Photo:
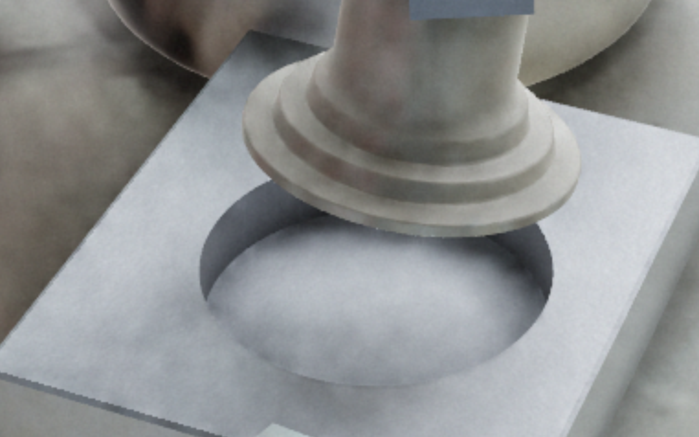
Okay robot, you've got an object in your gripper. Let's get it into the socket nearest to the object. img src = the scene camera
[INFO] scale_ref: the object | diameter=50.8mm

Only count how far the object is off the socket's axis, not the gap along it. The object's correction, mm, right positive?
-5.1 mm

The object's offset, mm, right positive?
5.1 mm

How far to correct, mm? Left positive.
5.1 mm

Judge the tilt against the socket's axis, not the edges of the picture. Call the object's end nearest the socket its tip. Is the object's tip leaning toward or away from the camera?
It's leaning toward the camera.

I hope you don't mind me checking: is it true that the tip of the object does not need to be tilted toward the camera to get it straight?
Yes

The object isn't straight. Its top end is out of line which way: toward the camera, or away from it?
away

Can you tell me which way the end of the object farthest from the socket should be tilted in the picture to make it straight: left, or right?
Left

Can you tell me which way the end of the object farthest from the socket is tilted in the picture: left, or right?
Right

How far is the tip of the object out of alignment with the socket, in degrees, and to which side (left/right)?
8 degrees, left
